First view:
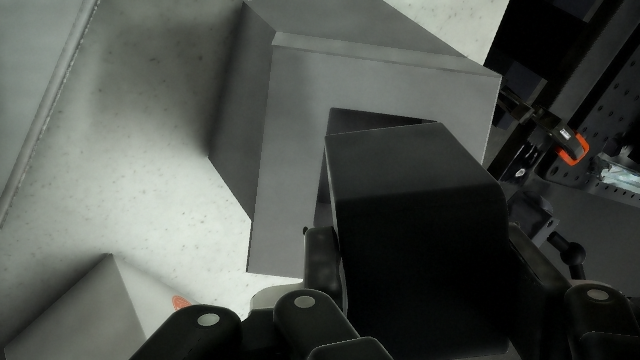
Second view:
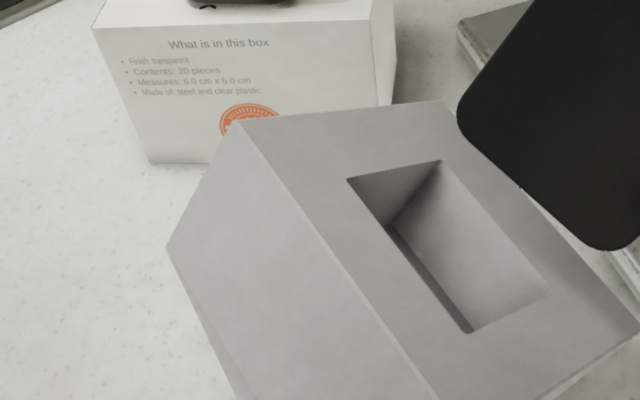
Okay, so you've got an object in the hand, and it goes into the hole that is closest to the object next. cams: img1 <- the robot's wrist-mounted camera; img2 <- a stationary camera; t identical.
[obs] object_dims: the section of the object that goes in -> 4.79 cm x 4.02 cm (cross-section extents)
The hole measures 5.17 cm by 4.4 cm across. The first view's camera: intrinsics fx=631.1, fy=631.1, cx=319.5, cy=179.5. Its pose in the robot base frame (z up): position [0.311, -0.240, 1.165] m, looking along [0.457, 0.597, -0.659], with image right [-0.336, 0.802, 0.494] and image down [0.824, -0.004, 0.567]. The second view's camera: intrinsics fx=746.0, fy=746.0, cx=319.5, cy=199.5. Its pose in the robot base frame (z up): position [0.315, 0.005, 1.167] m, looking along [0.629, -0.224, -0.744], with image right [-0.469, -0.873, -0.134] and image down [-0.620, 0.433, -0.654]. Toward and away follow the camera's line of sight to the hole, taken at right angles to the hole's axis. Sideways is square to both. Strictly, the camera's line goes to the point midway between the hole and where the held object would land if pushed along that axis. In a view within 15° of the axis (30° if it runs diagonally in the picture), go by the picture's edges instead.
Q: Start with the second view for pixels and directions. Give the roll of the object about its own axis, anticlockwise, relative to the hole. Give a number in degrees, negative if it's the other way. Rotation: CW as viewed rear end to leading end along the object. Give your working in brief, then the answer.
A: Across its leading end, its midline runs from [485, 108] to [618, 223]
Matched to the hole, that would run from [495, 105] to [610, 229]
So it's rolled about 14° anticlockwise
Answer: +14
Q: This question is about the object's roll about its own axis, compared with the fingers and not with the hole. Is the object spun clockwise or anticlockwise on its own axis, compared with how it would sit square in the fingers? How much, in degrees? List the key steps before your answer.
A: Across its leading end, its midline runs from [485, 108] to [618, 223]
Square in the fingers, that would run from [489, 106] to [615, 226]
So it's rolled about 6° anticlockwise
Answer: Anticlockwise, 6°
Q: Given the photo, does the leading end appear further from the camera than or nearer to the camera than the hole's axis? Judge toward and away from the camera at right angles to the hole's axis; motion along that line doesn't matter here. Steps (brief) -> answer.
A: The second view: leading end at [550, 164], hole at [452, 236]
The first view: leading end at [386, 188], hole at [374, 175]
Let g be the gap along the axis, d the offset away from the second view's camera, and s the offset to the right in the second view
s ≈ 6.1 mm
In the second view it looks 28.5 mm out along the axis: 0.84 g + 0.54 d - 0.01 s = 28.5
In the first view it looks 2.4 mm across the axis (right is positive): -0.98 d + 0.19 s = 2.4
Solving: g = 34.8 mm, d = -1.3 mm
Answer: Nearer
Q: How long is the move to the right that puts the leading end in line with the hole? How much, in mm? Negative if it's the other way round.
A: -6.1
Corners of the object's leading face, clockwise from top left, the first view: [323, 138], [439, 125], [444, 236], [335, 248]
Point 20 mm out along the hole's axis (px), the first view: [379, 191]
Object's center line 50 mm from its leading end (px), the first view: [409, 247]
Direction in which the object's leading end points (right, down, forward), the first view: [-0.03, -0.32, 0.95]
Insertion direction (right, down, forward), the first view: [-0.03, -0.31, 0.95]
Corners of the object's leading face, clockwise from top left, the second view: [452, 129], [514, 91], [637, 196], [595, 256]
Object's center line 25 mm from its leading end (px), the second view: [622, 87]
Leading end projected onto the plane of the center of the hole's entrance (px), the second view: [467, 253]
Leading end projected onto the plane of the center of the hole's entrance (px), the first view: [375, 160]
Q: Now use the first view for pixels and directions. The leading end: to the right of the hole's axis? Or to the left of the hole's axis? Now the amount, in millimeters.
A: Right, 2.4 mm
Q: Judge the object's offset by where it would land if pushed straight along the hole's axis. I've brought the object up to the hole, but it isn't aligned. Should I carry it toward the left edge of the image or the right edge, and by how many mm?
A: The left edge, 2.4 mm
